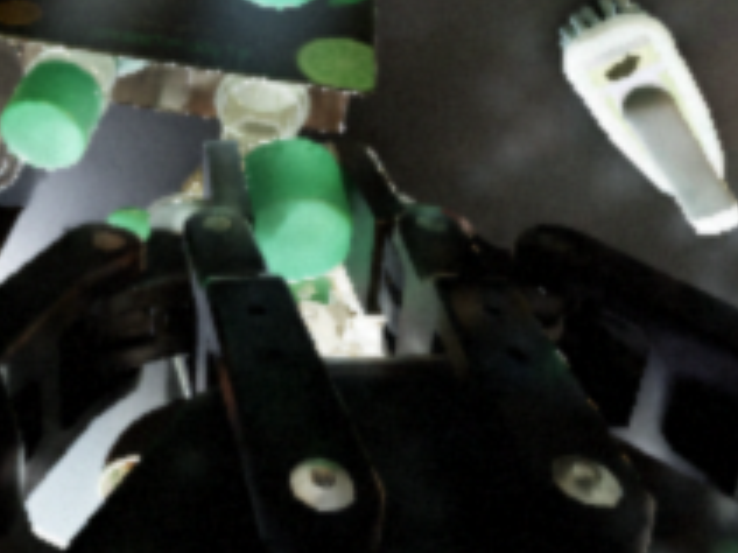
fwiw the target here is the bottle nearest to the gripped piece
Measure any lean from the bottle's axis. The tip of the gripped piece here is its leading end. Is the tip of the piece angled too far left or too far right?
Too far left
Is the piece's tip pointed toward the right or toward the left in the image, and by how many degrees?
Toward the left, 10°
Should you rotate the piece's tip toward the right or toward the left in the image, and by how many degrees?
Toward the right, 10°
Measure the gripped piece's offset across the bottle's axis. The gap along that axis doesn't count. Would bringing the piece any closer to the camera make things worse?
Yes
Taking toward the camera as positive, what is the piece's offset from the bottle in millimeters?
9.2 mm
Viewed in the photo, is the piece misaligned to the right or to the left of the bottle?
Right
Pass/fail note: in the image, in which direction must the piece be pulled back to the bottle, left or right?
Left
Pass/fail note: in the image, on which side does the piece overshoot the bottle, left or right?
Right
